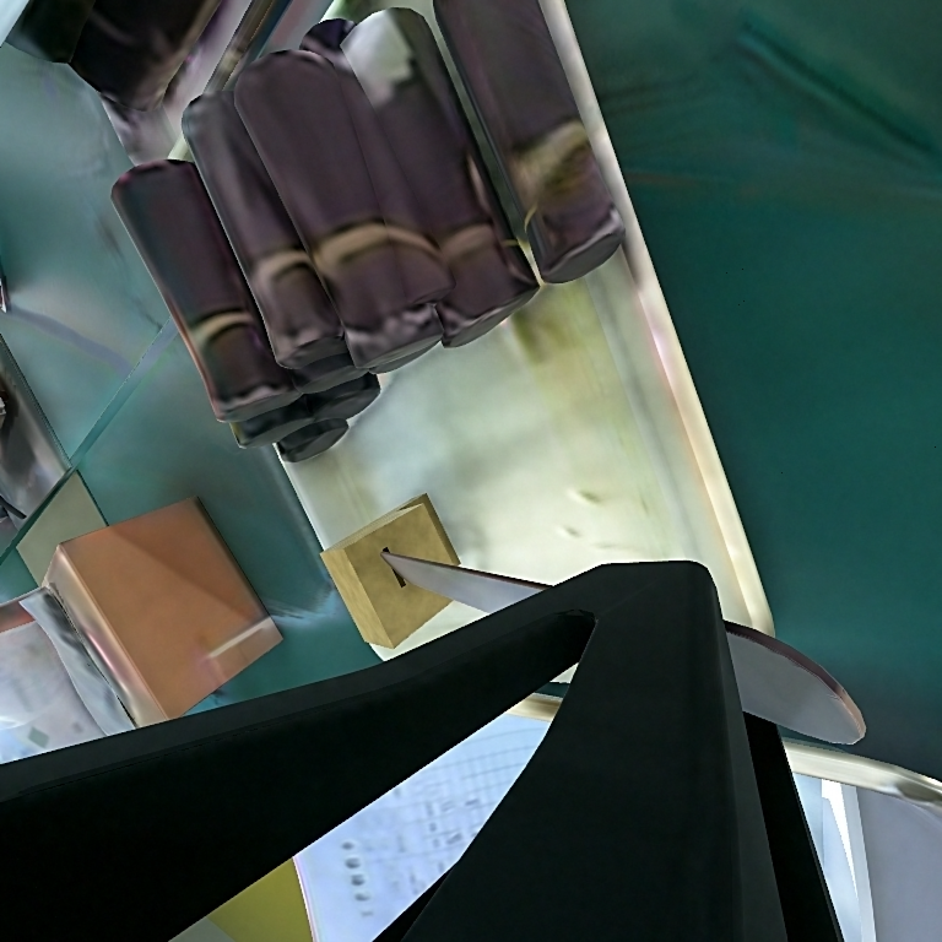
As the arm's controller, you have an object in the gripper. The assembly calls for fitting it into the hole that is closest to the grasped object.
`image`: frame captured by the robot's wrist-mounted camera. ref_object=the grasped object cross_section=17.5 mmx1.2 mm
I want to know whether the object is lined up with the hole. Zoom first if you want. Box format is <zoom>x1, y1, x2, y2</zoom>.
<zoom>330, 470, 510, 650</zoom>
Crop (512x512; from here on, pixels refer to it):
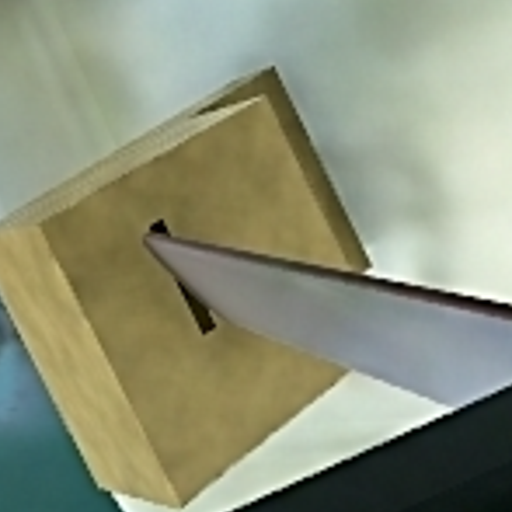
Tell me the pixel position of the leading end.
[175, 273]
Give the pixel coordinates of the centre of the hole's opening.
[182, 277]
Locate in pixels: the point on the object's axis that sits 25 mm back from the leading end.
[229, 289]
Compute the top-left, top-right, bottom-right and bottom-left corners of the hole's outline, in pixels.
[148, 226], [162, 218], [216, 327], [203, 336]
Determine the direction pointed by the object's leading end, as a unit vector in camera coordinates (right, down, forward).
[-0.44, 0.12, 0.89]
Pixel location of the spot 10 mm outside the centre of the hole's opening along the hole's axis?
[213, 274]
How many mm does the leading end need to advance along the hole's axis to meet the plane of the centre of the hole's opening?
8.3 mm
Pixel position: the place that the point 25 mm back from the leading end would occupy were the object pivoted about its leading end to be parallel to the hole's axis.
[262, 266]
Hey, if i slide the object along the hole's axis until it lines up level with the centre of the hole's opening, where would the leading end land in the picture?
[151, 275]
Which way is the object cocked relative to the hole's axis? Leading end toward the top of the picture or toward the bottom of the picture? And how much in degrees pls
5.9° up
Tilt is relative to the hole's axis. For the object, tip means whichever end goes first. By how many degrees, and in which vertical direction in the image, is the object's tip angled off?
5.9° up
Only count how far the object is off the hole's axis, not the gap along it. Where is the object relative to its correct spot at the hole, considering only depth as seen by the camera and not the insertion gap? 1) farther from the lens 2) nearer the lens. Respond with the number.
2
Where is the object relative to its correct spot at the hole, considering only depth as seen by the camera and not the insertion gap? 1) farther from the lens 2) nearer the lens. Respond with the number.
2
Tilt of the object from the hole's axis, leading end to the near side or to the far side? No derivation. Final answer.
far side
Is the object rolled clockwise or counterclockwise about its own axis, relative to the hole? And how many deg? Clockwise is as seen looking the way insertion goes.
18.1° counterclockwise
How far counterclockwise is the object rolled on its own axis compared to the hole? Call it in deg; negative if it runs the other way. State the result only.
+18.1
